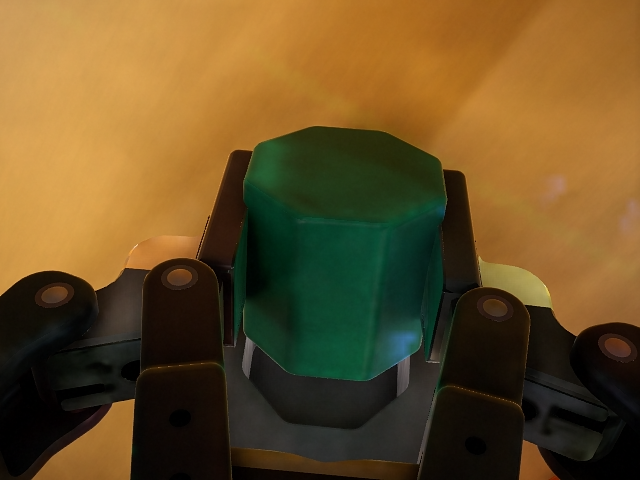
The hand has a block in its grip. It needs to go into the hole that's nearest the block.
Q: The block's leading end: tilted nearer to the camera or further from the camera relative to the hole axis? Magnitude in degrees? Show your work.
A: Leading end at [333, 319]
30 mm back along its center line: [343, 202]
If it were straight, that would be at [343, 246]
The difference has a component of 50.4 px further from the camera
At about 4.32 px/mm, that's 50.4 / 4.32 = 11.7 mm
Its back end leans asin(11.7 / 30) = 23° that way, so its leading end points nearer to the camera
So: 23 degrees nearer
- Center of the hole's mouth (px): [327, 346]
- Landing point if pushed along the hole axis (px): [329, 346]
